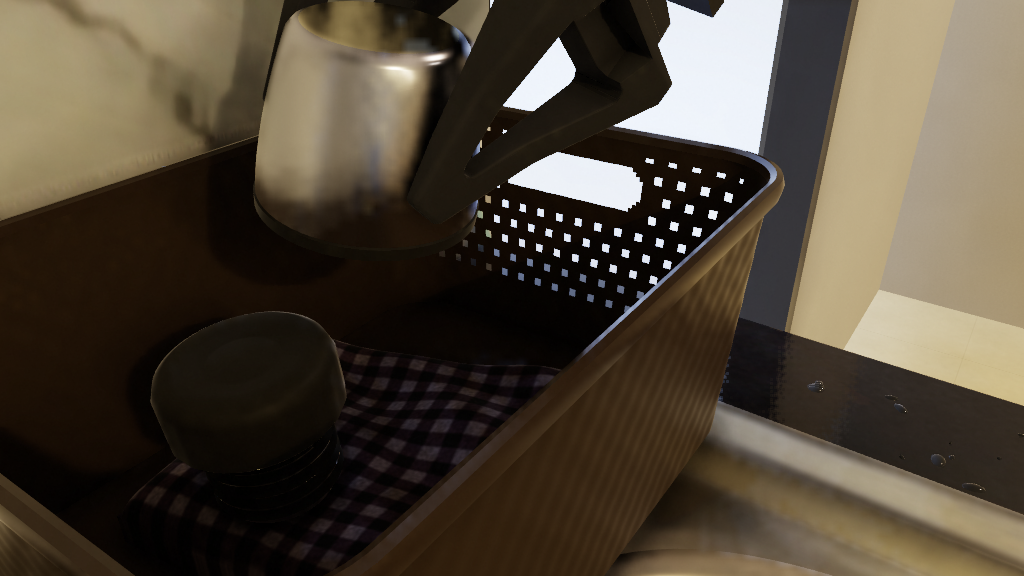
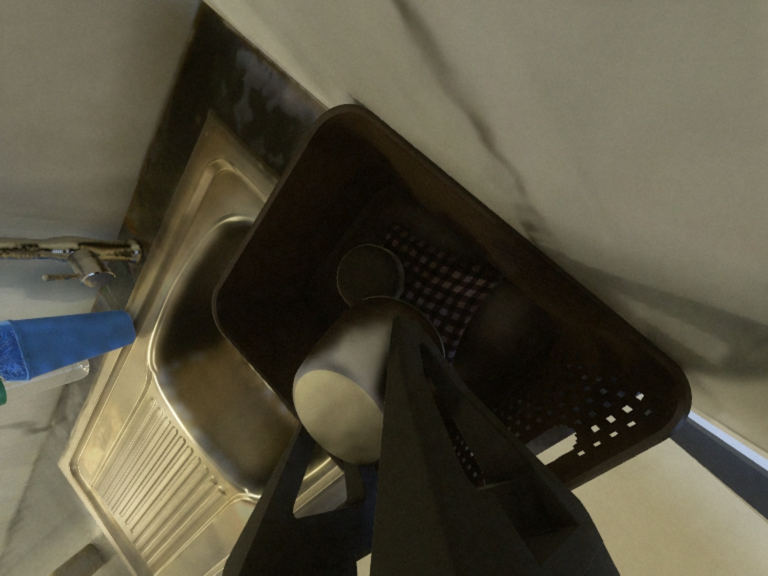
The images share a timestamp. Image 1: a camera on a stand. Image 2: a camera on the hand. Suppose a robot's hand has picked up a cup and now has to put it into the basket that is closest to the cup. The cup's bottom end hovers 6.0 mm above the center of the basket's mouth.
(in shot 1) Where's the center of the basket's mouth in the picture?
(367, 224)

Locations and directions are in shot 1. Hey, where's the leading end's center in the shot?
(368, 202)

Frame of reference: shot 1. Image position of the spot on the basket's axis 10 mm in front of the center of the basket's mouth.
(364, 193)

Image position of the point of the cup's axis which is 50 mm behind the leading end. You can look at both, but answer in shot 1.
(381, 36)

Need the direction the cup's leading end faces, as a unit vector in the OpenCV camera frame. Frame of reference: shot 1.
[-0.17, 0.81, 0.56]

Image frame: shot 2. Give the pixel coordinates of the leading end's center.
(388, 348)

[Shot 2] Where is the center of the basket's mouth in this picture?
(386, 342)

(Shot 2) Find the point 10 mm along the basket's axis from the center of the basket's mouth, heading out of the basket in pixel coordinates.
(381, 348)

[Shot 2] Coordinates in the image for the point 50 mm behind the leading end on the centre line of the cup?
(341, 413)

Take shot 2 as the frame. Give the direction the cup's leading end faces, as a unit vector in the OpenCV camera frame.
[0.39, -0.28, 0.88]

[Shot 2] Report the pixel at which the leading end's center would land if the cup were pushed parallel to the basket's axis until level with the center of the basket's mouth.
(391, 344)

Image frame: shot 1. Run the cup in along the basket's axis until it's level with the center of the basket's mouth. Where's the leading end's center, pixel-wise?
(370, 220)

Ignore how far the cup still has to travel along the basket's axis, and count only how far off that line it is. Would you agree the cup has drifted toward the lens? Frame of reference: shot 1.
No

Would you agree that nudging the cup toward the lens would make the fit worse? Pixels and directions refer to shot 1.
No

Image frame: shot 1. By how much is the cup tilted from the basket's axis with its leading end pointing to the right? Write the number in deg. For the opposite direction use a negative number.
-8

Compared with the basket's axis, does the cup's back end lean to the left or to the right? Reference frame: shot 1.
right

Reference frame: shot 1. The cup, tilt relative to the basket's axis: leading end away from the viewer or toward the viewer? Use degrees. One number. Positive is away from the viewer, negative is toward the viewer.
7

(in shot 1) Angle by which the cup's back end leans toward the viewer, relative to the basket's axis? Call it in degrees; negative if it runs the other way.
7

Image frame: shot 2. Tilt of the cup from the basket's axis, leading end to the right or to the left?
right

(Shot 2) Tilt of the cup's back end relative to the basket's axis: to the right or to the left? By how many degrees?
left, 6°
